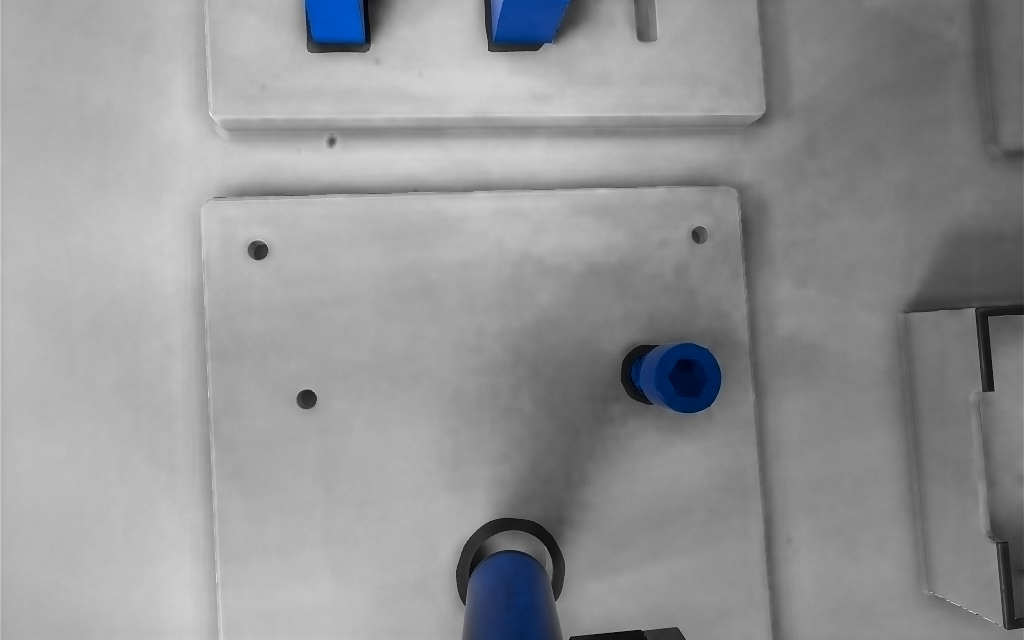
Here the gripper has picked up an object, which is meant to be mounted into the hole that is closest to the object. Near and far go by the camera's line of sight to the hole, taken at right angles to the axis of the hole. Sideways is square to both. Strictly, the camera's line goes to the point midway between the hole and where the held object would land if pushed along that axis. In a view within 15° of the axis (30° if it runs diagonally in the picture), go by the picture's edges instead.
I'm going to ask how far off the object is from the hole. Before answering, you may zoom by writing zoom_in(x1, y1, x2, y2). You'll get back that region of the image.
zoom_in(400, 460, 580, 640)
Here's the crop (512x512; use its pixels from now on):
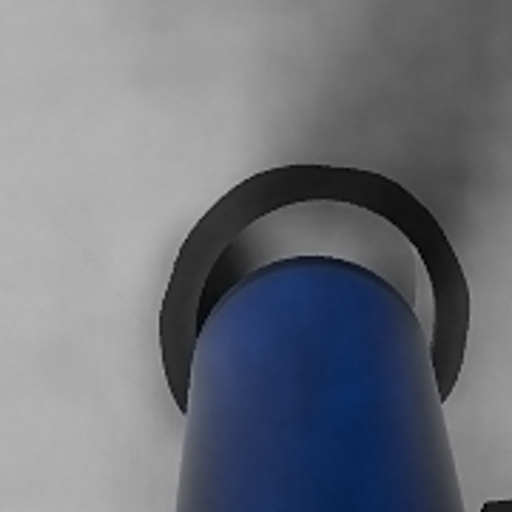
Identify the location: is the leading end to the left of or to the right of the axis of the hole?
Left
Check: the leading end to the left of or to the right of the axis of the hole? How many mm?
Left, 2 mm
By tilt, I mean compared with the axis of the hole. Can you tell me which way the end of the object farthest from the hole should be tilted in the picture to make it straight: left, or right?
Right
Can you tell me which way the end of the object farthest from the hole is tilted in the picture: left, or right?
Left
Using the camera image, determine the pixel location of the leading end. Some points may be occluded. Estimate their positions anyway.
(311, 374)
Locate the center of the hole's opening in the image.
(317, 323)
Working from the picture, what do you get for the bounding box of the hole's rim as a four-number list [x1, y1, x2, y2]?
[195, 200, 437, 448]
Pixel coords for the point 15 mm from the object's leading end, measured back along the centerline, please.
(317, 483)
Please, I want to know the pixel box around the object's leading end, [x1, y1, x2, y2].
[191, 253, 431, 496]
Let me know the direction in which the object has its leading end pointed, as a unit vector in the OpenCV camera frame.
[-0.03, 0.03, 1.00]
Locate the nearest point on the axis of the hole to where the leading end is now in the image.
(333, 365)
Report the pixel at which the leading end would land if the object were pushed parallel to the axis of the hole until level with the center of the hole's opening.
(296, 332)
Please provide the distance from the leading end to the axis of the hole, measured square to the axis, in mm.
2 mm
